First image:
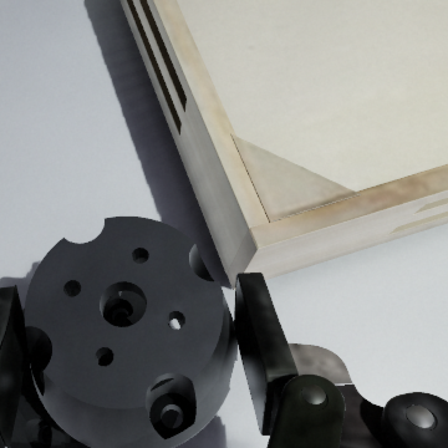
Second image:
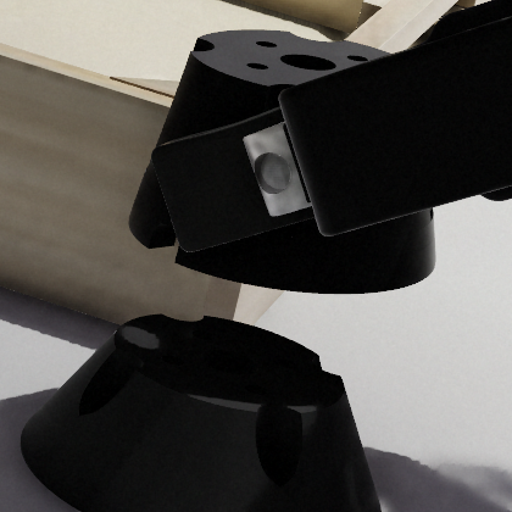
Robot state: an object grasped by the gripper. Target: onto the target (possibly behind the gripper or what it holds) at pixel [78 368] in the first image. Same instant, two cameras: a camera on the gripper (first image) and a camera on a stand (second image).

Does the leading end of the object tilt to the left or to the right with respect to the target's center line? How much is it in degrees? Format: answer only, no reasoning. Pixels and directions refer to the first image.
right, 2°
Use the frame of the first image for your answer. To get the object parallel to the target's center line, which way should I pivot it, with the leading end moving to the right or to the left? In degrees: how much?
left, 2°
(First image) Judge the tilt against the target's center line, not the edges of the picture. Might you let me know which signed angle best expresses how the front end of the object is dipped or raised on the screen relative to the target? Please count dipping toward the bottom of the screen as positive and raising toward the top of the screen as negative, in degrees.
+5°
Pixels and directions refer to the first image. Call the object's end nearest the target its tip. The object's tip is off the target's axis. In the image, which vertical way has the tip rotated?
Down
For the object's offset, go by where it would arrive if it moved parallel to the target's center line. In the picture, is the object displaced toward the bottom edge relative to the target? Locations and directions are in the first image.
No
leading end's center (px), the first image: (132, 342)
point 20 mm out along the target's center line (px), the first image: (69, 360)
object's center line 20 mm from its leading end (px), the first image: (128, 324)
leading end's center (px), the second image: (282, 240)
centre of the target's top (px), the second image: (229, 362)
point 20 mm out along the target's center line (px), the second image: (252, 269)
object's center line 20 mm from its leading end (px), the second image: (295, 146)
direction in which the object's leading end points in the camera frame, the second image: [-0.13, 0.93, 0.34]
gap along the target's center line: 20.8 mm
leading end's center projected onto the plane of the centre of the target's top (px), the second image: (259, 334)
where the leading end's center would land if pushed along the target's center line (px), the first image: (135, 352)
